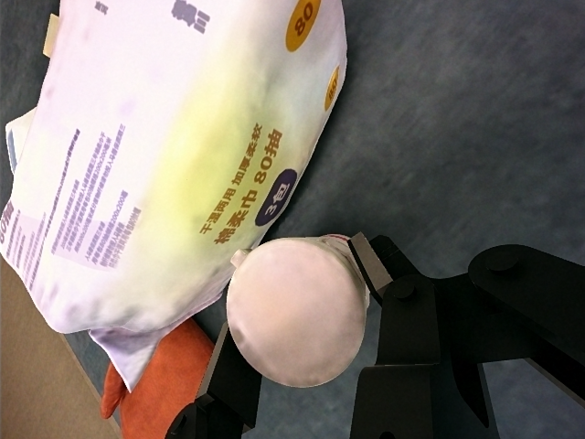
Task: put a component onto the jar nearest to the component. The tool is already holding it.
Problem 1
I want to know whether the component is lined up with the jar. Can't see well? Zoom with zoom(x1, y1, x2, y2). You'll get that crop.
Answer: zoom(190, 180, 440, 430)
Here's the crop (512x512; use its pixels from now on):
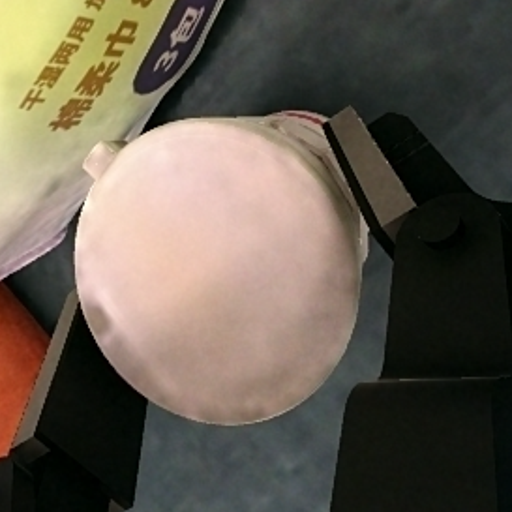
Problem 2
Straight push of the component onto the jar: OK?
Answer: Not yet. Swing the component's tail end 6.2° left and 6.2° down in the image, pivoting on its leading end. Move the component 1.2 mm left and 1.7 mm down in the image. Then push it straight on.
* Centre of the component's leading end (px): (224, 249)
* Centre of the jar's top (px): (250, 228)
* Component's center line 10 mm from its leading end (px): (209, 263)
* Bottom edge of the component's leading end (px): (220, 385)
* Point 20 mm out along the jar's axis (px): (216, 259)
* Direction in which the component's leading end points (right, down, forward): [0.31, 0.06, 0.95]
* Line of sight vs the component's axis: 21.8°
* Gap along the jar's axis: 18.4 mm
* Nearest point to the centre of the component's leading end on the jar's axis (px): (219, 257)
